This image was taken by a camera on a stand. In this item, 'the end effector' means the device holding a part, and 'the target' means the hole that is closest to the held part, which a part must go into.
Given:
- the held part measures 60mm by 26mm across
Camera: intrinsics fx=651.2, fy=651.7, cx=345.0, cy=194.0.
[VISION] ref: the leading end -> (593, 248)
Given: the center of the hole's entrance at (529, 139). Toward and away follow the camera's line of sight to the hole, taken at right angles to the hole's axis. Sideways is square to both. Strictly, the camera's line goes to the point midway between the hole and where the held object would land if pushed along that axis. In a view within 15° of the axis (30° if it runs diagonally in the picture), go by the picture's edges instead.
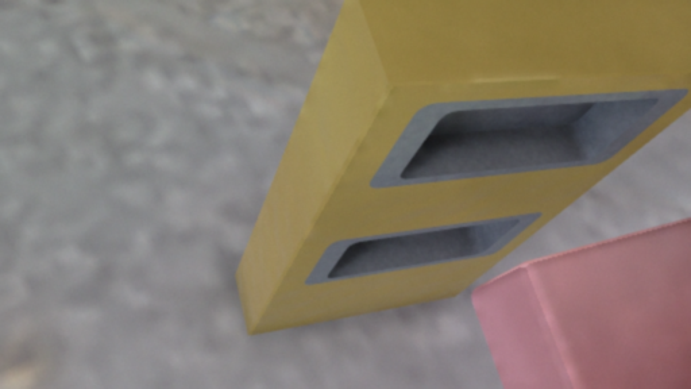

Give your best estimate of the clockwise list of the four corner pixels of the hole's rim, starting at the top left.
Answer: (445, 111), (664, 97), (592, 159), (396, 180)
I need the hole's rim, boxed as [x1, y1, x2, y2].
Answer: [396, 97, 664, 180]
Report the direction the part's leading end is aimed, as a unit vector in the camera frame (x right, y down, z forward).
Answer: [-0.30, -0.91, 0.28]
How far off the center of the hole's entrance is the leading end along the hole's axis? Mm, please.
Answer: 30.7 mm
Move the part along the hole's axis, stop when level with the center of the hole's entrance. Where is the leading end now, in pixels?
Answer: (543, 140)
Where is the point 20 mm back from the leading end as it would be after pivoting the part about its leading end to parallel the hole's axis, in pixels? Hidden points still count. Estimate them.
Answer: (630, 329)
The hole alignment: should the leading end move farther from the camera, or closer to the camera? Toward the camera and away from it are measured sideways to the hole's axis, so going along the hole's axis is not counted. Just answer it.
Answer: Closer
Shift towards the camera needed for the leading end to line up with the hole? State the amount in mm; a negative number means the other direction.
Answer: 4.4
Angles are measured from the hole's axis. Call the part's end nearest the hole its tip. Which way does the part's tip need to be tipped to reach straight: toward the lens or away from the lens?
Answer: Away from the lens, by 7.4°.
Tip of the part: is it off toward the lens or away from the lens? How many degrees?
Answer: Toward the lens, 7.4°
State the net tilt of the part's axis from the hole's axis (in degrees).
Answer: 7.5
